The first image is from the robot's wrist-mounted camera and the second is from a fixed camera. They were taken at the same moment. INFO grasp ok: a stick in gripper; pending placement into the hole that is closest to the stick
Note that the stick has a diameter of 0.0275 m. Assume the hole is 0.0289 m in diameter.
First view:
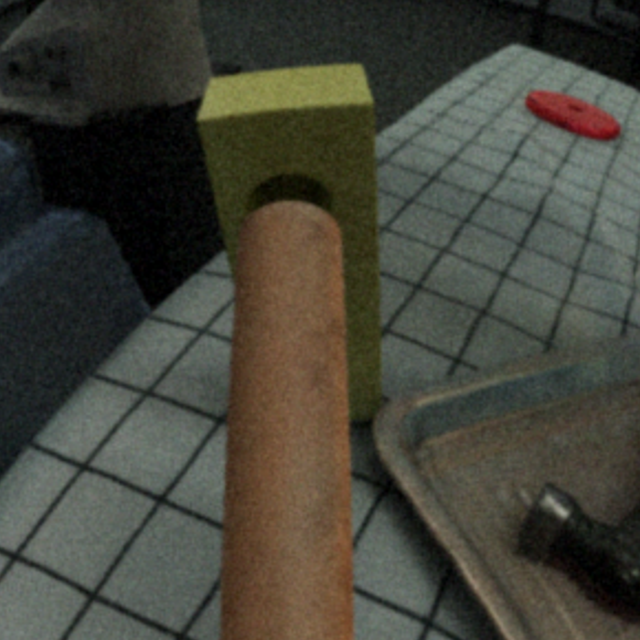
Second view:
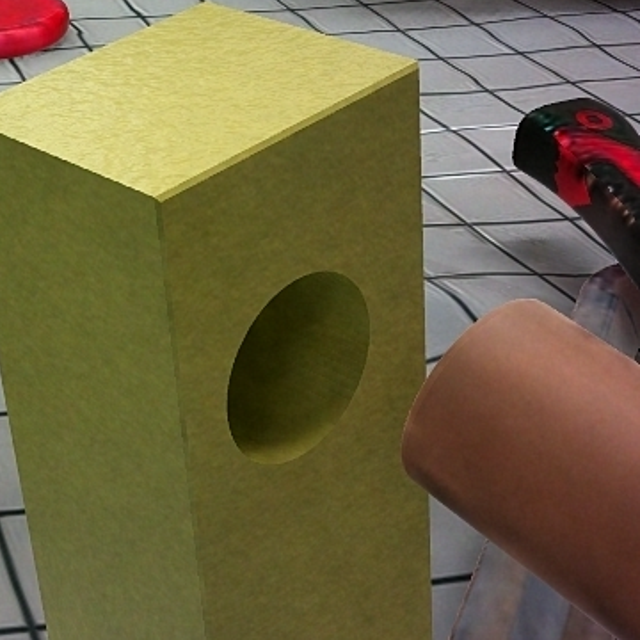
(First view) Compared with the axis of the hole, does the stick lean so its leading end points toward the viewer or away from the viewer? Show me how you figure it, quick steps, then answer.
Leading end at (289, 234)
50 mm back along its center line: (288, 379)
If it were straight, that would be at (289, 348)
The difference has a component of 35.0 px away from the viewer
At about 3.15 px/mm, that's 35.0 / 3.15 = 11.1 mm
Its back end leans asin(11.1 / 50) = 13° that way, so its leading end points toward the viewer
Answer: Toward
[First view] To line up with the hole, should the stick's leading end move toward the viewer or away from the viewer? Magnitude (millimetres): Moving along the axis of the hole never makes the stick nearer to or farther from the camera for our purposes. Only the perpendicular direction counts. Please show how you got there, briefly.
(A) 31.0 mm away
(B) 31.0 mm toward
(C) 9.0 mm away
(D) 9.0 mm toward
The first view: leading end at (289, 234), hole at (290, 212)
The second view: leading end at (471, 387), hole at (300, 369)
Let g be the gap along the axis, d the offset away from the first view's camera, and s the offset to the right in the first view
s ≈ 0.0 mm
In the first view it looks 6.3 mm out along the axis: 0.49 g + 0.87 d = 6.3
In the second view it looks 20.1 mm out along the axis: 0.81 g + 0.36 d + 0.47 s = 20.1
Solving: g = 28.8 mm, d = -9.0 mm
Answer: C
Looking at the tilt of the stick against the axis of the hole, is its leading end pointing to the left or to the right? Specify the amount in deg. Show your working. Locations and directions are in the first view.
Leading end at (289, 234)
50 mm back along its center line: (288, 379)
If it were straight, that would be at (289, 348)
The difference has a component of 0.8 px to the left
At about 4.41 px/mm, that's 0.8 / 4.41 = 0.2 mm
Its back end leans asin(0.2 / 50) = 0° that way
Answer: 0 degrees
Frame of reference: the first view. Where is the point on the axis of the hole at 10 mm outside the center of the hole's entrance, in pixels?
(289, 228)
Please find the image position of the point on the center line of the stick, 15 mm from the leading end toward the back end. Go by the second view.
(567, 456)
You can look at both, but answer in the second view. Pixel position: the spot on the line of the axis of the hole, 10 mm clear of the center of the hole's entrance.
(354, 395)
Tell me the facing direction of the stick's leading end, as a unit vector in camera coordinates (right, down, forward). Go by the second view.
[-0.62, -0.51, 0.59]
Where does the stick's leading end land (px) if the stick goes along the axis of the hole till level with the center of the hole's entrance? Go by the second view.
(302, 312)
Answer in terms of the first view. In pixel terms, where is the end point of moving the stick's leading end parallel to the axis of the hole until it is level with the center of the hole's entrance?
(290, 188)
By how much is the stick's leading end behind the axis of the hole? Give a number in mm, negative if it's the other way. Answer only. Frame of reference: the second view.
-5.3
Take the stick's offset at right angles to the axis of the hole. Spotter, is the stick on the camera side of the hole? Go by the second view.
Yes
